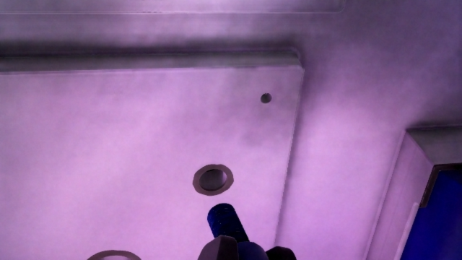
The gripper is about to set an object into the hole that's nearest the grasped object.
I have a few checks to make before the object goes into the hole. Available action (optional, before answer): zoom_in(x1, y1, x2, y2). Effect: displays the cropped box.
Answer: zoom_in(120, 100, 270, 250)
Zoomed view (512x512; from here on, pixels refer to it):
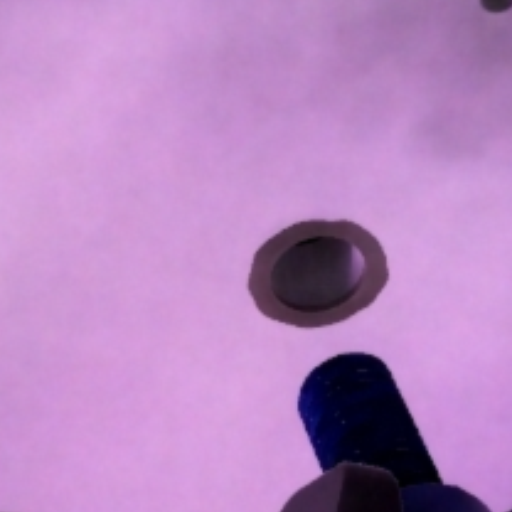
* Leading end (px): (344,390)
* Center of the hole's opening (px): (318,274)
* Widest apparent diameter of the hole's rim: 97 px
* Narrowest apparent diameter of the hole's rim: 73 px
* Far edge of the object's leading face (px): (355,428)
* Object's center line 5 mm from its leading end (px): (358,426)
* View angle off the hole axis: 41 degrees
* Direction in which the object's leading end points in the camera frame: [-0.25, -0.44, 0.86]
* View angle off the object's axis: 38 degrees
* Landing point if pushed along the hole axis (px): (303,244)
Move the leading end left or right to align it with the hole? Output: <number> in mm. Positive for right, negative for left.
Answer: 0.5
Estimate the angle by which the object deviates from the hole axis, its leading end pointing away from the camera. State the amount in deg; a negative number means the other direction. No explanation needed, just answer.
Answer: 7
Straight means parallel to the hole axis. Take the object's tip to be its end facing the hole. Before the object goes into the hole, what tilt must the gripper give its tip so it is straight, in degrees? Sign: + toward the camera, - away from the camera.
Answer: +7°
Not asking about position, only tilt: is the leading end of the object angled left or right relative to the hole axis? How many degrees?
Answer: 4 degrees left
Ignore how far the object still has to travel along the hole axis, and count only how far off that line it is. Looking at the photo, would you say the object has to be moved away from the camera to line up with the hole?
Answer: Yes
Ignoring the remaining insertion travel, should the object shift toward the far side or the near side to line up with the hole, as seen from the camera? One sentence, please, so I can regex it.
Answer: It should shift toward the far side.
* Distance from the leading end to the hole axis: 3.9 mm
